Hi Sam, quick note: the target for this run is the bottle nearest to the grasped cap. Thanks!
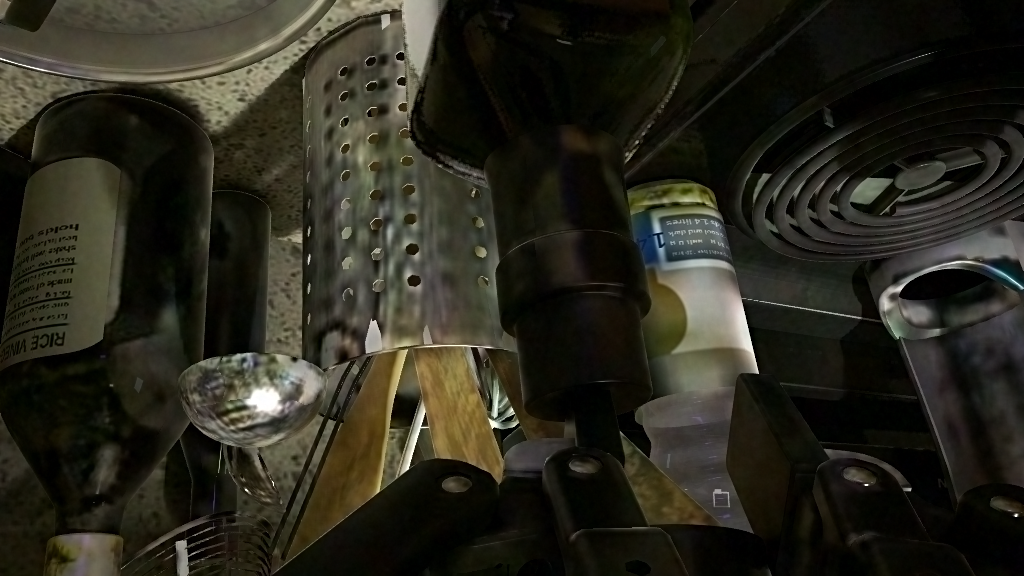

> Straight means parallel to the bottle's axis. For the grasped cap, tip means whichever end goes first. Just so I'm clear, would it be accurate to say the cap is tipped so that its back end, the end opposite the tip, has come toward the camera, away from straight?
Yes

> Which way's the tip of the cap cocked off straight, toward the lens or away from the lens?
Away

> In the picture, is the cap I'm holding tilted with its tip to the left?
No

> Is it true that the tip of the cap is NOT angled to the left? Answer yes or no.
yes

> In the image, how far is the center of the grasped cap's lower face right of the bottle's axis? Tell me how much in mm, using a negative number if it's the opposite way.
12

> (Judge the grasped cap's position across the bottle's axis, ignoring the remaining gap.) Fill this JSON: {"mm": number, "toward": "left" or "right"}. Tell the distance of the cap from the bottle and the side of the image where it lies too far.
{"mm": 12, "toward": "right"}

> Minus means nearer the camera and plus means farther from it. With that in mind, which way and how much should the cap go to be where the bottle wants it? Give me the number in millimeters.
-2 mm

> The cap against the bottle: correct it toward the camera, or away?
toward the camera

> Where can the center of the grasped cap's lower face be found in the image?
[679, 541]

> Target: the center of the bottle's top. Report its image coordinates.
[588, 403]

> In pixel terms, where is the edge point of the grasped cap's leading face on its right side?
[766, 542]

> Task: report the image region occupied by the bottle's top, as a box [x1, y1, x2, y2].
[524, 381, 652, 423]

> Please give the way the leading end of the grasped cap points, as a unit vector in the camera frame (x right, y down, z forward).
[0.04, -0.89, 0.46]

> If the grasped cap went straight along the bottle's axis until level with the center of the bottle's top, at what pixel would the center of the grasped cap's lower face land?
[653, 398]
